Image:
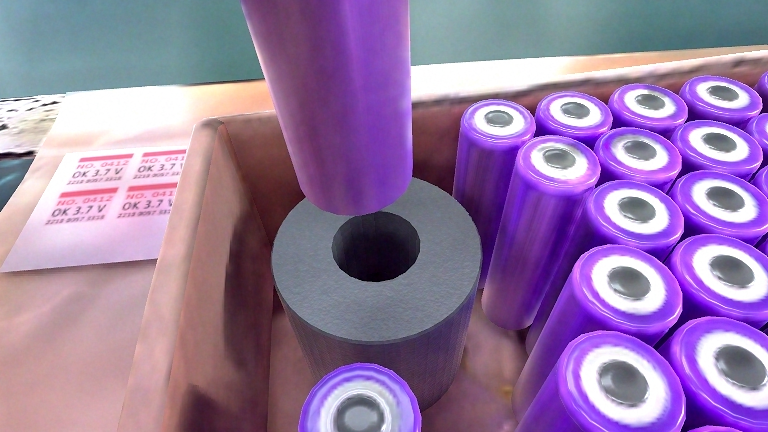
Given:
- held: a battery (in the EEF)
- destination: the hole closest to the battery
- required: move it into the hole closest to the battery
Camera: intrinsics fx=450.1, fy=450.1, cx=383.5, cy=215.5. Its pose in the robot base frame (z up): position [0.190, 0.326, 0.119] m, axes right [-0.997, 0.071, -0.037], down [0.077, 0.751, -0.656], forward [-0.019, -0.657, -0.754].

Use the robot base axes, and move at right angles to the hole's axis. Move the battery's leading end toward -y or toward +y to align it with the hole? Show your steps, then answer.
Move to the right ≈ 2.4 mm, along [-1.00, -0.02, 0.00]
Move away from the viewer ≈ 11.2 mm, along [0.02, -1.00, 0.00]
y: 2.4 × -0.02 + 11.2 × -1.0 = -11.2 mm
Answer: -y
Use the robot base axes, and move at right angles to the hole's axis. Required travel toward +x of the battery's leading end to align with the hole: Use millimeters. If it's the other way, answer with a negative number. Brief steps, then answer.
Move to the right ≈ 2.4 mm, along [-1.00, -0.02, 0.00]
Move away from the viewer ≈ 11.2 mm, along [0.02, -1.00, 0.00]
x: 2.4 × -1.0 + 11.2 × 0.02 = -2.2 mm
Answer: -2.2
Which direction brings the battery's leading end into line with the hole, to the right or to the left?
right
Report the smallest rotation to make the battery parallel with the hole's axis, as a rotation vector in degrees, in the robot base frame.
[4, -2, 0]
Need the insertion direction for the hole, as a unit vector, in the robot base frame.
[0.00, 0.00, -1.00]
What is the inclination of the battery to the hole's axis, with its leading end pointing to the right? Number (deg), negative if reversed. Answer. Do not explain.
2
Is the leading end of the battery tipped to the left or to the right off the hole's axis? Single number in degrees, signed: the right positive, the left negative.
2
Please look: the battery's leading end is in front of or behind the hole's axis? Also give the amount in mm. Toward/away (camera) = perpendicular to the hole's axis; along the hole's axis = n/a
in front, 11.2 mm
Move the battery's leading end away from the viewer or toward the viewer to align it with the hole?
away
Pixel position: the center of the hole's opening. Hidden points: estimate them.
(375, 244)
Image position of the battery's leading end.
(356, 174)
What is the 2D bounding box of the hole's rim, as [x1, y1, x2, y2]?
[331, 211, 420, 281]
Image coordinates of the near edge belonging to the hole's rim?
(379, 282)
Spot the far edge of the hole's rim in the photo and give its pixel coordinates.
(372, 211)
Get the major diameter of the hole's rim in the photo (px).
88 px
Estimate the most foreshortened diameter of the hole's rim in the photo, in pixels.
70 px
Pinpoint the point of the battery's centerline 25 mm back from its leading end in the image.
(331, 28)
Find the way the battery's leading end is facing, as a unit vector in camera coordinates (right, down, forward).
[0.07, 0.60, 0.79]
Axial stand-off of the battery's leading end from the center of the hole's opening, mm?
33.2 mm
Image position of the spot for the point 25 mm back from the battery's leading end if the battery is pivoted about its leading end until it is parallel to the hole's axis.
(339, 21)
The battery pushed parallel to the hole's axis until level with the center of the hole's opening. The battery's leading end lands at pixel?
(369, 286)
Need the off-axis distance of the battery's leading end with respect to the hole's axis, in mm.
11.5 mm
